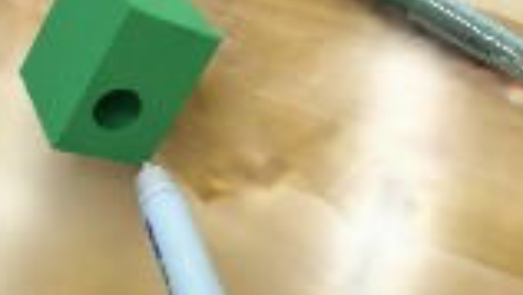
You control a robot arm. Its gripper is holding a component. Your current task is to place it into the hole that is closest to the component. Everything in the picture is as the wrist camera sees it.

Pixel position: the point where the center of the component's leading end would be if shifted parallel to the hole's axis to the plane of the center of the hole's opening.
(119, 115)
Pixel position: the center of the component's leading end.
(145, 162)
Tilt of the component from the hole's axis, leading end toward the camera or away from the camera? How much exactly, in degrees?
Away, 4.1°
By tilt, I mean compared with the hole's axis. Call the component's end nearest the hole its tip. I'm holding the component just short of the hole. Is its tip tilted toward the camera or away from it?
Away from the camera.
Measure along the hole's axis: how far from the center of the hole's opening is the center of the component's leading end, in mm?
21.0 mm
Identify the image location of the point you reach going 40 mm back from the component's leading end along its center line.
(189, 276)
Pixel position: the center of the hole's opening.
(117, 110)
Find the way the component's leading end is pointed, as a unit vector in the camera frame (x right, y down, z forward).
[-0.39, -0.57, 0.72]
